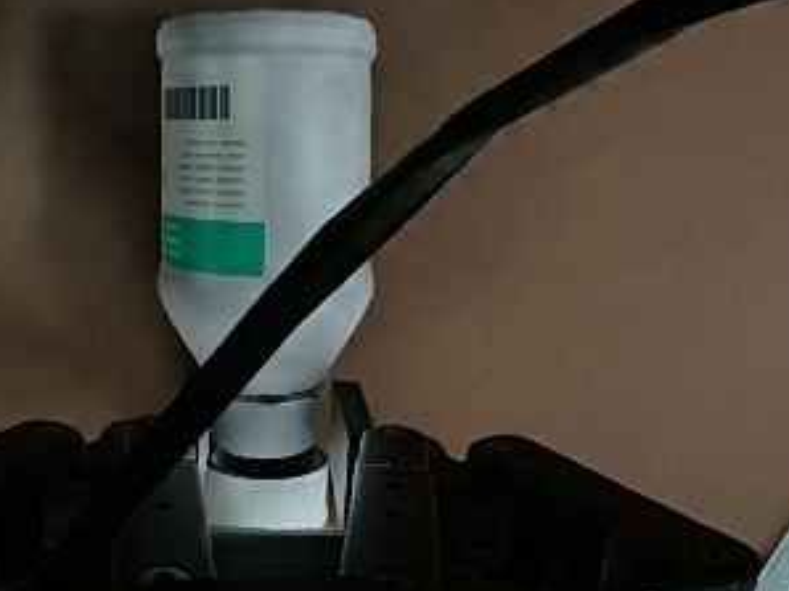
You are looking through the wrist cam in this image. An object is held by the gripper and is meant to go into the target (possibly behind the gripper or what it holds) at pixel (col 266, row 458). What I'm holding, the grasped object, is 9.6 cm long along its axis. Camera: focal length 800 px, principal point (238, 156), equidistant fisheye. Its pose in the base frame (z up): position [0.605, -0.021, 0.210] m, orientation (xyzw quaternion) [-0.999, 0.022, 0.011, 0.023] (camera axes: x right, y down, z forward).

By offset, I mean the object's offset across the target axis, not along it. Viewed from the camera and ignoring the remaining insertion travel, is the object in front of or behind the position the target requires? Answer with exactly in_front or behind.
in_front
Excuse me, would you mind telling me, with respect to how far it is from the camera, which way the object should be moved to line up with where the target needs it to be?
Farther from the camera
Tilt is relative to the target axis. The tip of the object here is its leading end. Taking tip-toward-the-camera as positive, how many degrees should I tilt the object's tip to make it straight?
5 degrees
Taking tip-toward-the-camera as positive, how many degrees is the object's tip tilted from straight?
-5 degrees
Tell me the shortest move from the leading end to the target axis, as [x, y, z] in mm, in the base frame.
[0.5, 0.0, -3.1]
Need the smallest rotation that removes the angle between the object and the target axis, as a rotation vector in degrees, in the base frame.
[-5, 0, 0]
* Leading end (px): (264, 440)
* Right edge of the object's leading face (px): (315, 440)
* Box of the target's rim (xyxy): [211, 442, 319, 476]
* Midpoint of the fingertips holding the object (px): (264, 414)
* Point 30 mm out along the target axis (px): (266, 337)
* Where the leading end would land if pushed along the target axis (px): (264, 462)
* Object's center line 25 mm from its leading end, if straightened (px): (264, 336)
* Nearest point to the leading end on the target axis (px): (266, 436)
